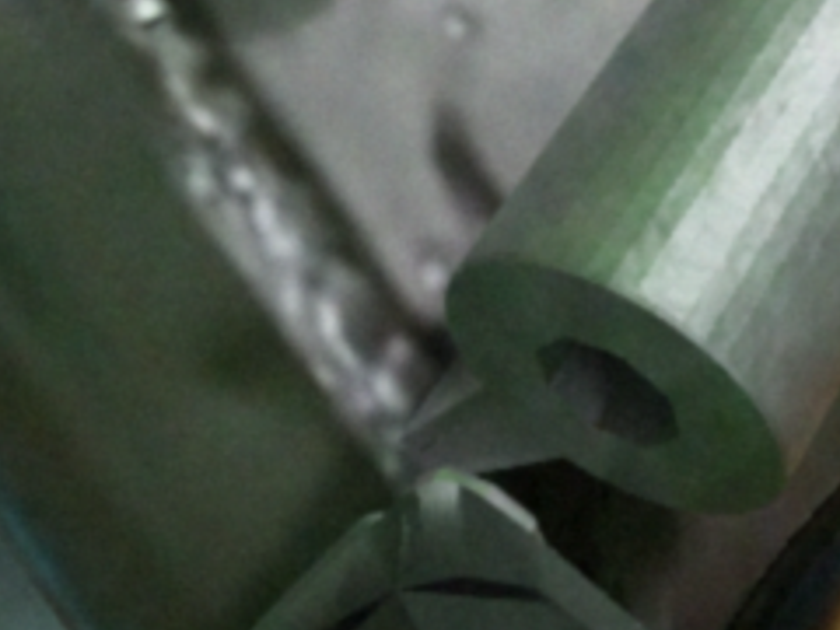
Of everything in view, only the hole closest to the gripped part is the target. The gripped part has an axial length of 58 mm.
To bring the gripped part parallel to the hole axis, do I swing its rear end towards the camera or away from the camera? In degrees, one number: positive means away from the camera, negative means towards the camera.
-1
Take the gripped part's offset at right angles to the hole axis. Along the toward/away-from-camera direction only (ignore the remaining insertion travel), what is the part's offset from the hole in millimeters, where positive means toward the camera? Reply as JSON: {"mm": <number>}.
{"mm": 4.4}
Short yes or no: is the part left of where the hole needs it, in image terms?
Yes
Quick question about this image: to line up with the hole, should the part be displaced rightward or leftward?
It should be displaced rightward.
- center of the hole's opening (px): [607, 393]
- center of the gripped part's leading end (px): [487, 508]
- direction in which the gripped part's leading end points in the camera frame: [0.52, -0.71, 0.47]
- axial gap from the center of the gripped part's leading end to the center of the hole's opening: 16.9 mm
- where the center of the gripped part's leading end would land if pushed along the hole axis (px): [588, 354]
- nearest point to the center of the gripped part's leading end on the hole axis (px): [509, 545]
